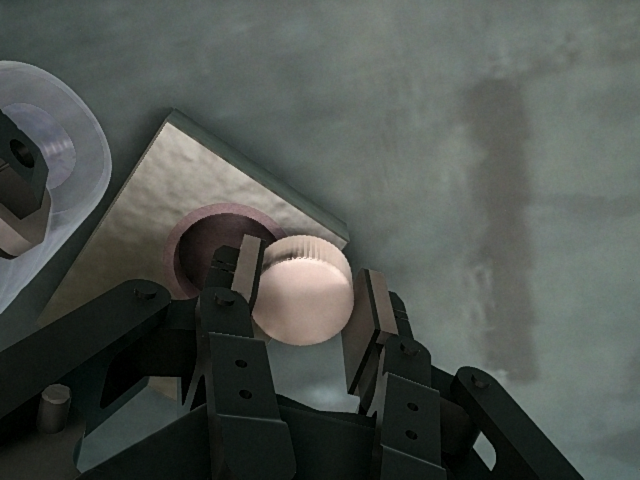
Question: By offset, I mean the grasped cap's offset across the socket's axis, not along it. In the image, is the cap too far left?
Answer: No
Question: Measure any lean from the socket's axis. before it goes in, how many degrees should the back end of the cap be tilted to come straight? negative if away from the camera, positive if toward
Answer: +5°
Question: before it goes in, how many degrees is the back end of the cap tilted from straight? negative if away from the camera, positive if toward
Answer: -5°
